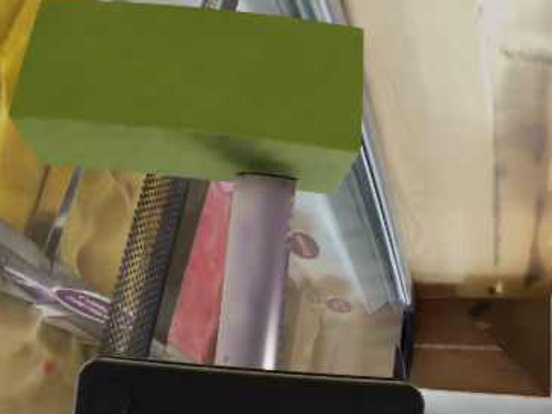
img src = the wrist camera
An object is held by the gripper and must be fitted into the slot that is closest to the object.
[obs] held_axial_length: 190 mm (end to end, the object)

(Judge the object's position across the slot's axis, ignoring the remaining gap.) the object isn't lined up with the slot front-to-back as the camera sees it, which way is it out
forward, toward the camera
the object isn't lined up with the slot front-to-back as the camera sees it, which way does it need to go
back, away from the camera
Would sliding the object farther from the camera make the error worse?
No
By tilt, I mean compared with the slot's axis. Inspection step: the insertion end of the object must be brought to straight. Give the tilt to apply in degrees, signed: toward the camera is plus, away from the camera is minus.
-5°
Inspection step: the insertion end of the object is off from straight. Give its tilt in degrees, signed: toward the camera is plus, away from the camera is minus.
5°
